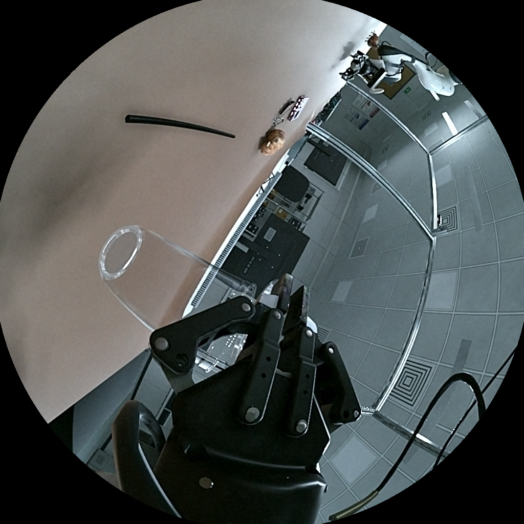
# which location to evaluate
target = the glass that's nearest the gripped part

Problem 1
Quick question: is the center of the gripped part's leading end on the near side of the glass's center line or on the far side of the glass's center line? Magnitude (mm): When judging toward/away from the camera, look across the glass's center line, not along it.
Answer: Hard to tell from this view: probably between 8.0 mm to the near side and 21.0 mm to the far side. A closer look or another angle would help.
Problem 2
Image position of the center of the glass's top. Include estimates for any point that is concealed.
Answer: (230, 327)
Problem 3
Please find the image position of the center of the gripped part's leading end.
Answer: (251, 323)
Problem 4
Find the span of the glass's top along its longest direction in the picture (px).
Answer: 101 px
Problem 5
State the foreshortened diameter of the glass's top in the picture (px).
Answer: 14 px
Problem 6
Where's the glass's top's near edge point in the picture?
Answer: (236, 334)
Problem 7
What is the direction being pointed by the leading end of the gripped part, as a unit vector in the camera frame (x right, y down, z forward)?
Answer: [-0.86, -0.50, -0.09]
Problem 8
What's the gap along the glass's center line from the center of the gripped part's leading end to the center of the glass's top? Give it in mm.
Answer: 16.4 mm
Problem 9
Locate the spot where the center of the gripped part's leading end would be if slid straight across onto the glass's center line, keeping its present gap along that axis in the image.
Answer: (244, 335)
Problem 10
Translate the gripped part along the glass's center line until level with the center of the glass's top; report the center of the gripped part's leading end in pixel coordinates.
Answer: (237, 315)
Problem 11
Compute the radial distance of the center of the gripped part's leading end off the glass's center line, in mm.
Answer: 13.7 mm
